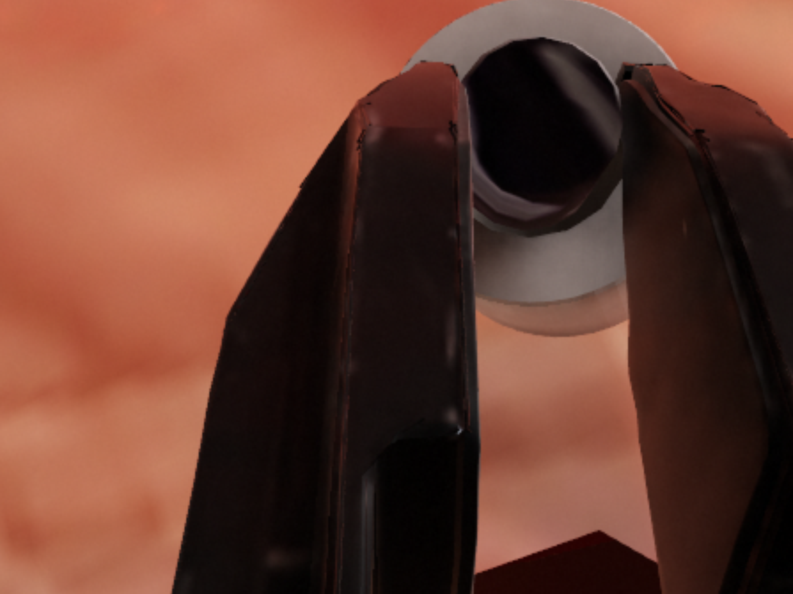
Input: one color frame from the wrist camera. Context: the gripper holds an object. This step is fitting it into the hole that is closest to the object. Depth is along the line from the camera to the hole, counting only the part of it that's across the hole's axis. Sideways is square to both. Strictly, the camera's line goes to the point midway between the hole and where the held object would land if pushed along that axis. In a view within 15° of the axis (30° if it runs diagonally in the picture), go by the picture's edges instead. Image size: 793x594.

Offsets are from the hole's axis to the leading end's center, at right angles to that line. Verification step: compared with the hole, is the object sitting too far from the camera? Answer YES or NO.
NO
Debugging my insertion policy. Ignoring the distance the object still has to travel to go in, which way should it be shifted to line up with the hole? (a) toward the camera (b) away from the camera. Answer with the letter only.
b
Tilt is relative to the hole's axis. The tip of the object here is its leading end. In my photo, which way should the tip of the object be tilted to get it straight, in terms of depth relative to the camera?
Toward the camera
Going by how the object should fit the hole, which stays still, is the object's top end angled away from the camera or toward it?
The top end is angled 7 degrees toward the camera.
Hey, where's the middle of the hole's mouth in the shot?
[530, 142]
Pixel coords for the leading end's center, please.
[524, 158]
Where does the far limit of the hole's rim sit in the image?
[492, 62]
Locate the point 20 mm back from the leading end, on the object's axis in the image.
[541, 105]
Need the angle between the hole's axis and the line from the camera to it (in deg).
18 deg
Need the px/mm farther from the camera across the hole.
8.9
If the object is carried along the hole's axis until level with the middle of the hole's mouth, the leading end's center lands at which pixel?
[531, 172]
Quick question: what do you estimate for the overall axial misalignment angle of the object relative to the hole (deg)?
12 deg
